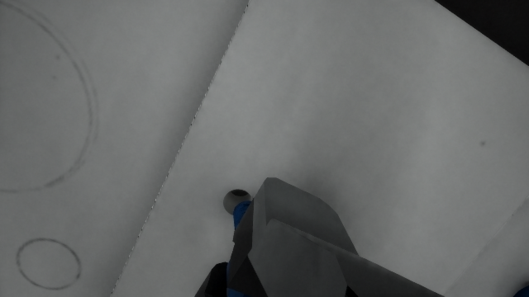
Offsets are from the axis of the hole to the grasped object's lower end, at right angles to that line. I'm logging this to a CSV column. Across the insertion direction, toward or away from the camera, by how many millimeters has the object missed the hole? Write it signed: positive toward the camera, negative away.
-1
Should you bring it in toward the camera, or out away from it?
In toward the camera
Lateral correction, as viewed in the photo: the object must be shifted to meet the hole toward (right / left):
Left
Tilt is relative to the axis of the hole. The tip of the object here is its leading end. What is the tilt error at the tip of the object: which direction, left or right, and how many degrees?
Left, 8°
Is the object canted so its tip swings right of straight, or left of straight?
Left
